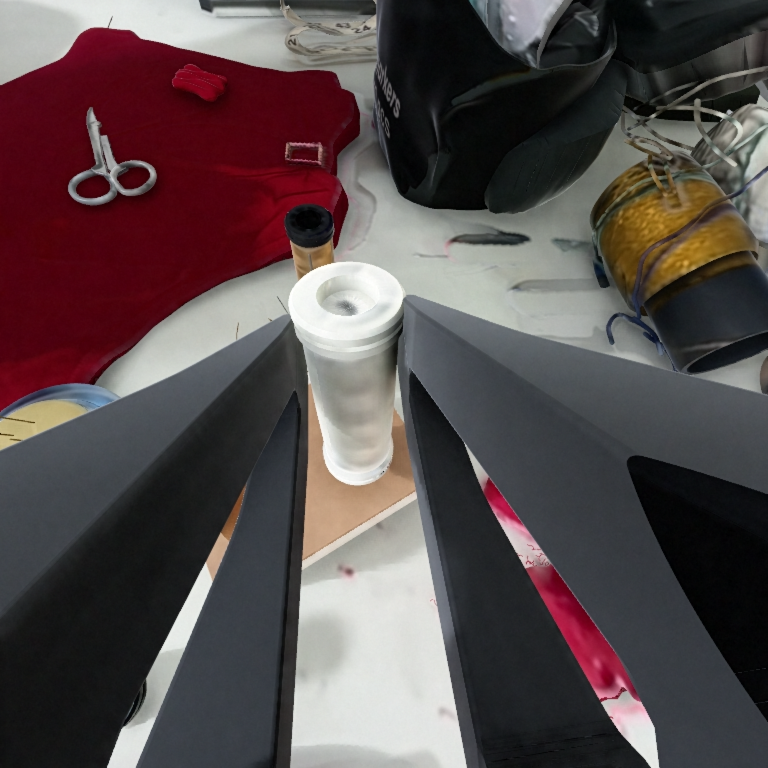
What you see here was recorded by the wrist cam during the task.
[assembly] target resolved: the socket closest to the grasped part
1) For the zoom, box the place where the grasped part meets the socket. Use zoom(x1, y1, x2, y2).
zoom(110, 200, 510, 600)
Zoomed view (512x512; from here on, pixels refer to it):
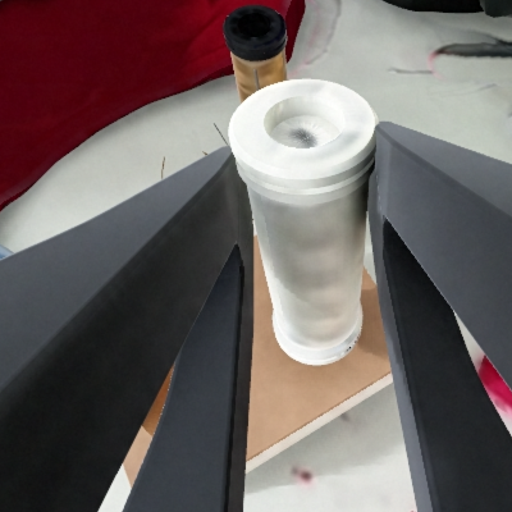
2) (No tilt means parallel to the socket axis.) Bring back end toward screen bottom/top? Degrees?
Toward screen bottom, 12°
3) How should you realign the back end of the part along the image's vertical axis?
Tilt it down
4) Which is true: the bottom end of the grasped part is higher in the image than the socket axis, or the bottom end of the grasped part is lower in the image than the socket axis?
Lower
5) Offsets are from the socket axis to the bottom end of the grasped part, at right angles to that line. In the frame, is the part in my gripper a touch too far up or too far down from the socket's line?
down
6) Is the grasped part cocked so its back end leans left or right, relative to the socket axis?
Left
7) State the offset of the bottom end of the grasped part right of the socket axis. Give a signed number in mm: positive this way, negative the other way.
0.3
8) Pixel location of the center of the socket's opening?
(317, 318)
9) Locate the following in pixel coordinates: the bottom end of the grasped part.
(318, 324)
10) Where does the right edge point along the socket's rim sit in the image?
(362, 319)
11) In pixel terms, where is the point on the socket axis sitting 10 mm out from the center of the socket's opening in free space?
(317, 306)
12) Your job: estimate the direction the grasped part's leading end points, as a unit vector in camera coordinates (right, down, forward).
[-0.02, 0.61, 0.79]
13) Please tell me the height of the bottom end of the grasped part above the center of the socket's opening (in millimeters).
13.0 mm
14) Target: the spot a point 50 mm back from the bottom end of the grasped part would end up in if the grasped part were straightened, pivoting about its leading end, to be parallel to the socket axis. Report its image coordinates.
(319, 224)
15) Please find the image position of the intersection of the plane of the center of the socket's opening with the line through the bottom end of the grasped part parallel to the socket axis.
(318, 338)
